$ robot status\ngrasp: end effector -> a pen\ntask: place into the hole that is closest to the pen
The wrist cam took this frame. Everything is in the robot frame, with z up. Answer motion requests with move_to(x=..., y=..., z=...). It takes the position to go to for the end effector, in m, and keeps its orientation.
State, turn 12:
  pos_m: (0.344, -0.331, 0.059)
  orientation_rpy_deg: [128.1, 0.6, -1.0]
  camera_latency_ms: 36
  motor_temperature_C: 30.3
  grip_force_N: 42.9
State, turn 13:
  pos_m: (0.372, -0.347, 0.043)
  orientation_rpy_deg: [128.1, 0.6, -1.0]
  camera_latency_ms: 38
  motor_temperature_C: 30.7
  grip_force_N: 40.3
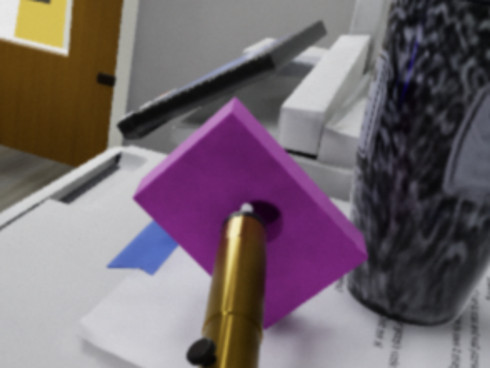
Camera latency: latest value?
38 ms
